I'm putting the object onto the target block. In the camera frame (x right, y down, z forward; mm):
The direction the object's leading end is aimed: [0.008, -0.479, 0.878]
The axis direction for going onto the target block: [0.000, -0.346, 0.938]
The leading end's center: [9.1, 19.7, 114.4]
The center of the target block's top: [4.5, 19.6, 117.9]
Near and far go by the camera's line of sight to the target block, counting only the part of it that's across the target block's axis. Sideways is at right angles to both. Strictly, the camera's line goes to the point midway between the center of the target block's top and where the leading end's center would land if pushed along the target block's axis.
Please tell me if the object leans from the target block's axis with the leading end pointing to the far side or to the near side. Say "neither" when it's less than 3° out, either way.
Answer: near side
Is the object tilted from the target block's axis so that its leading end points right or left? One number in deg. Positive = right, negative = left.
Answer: 1
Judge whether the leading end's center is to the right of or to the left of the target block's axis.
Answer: right
